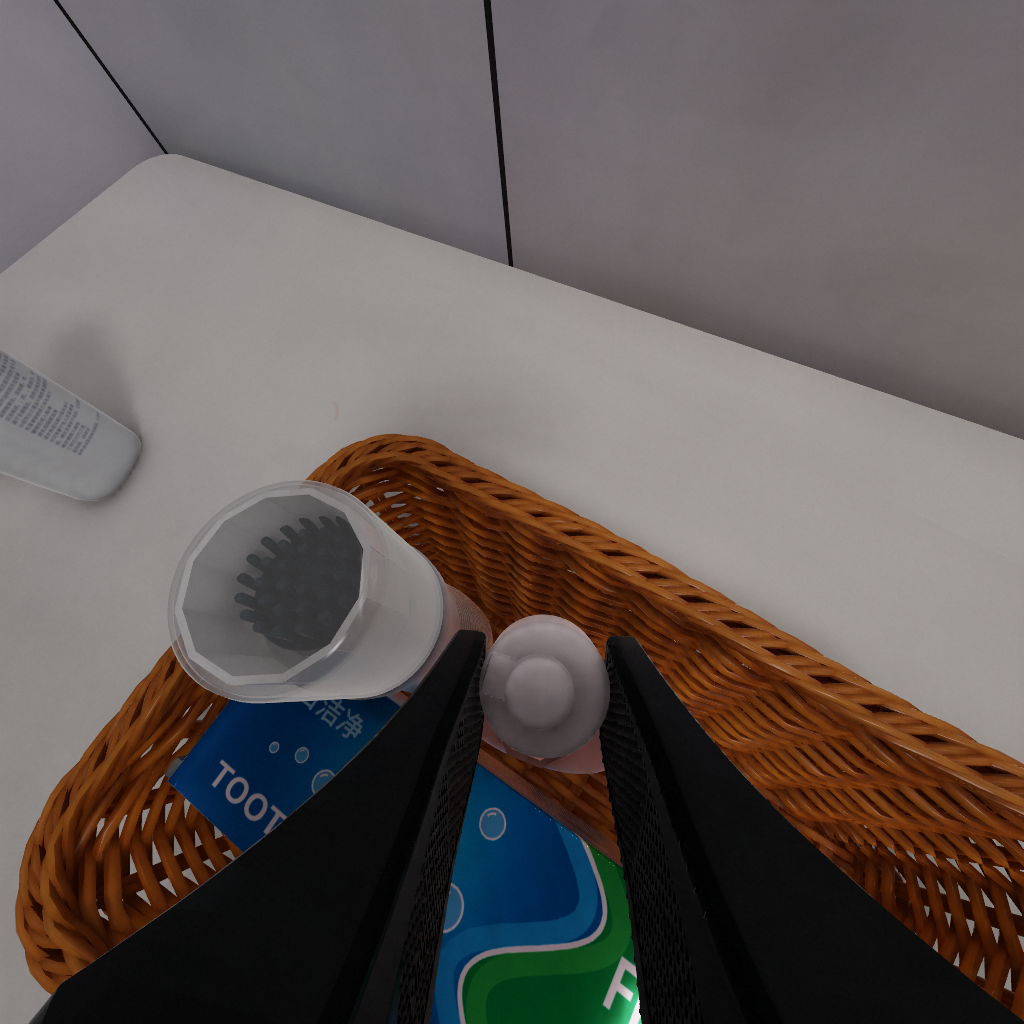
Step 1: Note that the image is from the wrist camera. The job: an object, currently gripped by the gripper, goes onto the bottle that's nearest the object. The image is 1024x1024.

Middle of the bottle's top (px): (537, 717)
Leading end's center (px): (543, 671)
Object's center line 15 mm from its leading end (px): (543, 690)
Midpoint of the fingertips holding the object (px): (543, 665)
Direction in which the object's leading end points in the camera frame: [0.07, 0.13, 0.99]
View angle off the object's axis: 13°
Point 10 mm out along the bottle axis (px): (535, 721)
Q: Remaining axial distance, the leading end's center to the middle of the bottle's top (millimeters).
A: Can't tell exactly from nearly end-on: probably 0 to 12 mm. A side view would settle it.
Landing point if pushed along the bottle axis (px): (544, 672)
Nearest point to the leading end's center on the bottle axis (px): (536, 719)
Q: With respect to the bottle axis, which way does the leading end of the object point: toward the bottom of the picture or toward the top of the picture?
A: Up
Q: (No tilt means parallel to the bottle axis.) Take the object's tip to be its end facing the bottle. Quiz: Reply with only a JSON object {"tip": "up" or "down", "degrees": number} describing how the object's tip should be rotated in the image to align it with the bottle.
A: {"tip": "down", "degrees": 14}
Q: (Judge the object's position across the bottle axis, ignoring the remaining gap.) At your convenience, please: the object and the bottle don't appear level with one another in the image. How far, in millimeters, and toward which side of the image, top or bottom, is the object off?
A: Toward the top, 10 mm
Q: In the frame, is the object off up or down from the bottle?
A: up
